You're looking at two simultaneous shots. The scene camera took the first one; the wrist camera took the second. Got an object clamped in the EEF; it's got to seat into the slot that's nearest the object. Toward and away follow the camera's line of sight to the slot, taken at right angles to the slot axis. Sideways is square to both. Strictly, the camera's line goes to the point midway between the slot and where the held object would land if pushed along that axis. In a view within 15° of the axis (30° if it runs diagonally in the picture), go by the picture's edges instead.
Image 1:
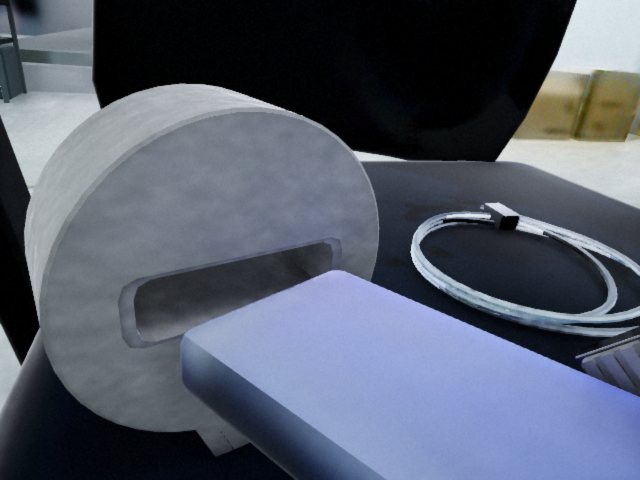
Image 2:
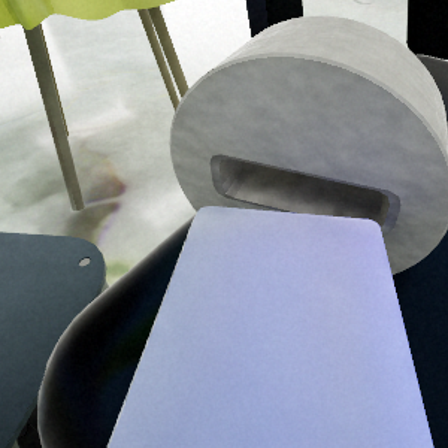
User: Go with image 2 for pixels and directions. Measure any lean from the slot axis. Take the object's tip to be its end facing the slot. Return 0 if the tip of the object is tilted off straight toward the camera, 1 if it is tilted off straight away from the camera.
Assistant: 1

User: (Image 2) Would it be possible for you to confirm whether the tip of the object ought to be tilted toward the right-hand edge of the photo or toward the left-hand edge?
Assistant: It ought to be tilted toward the right-hand edge.

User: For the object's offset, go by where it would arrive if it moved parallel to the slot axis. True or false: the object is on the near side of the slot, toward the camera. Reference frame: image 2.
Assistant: False

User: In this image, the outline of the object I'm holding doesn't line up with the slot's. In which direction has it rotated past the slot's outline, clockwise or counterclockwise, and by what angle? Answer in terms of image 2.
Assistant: Clockwise, 4°.

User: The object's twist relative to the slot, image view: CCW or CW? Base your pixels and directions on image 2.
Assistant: CW
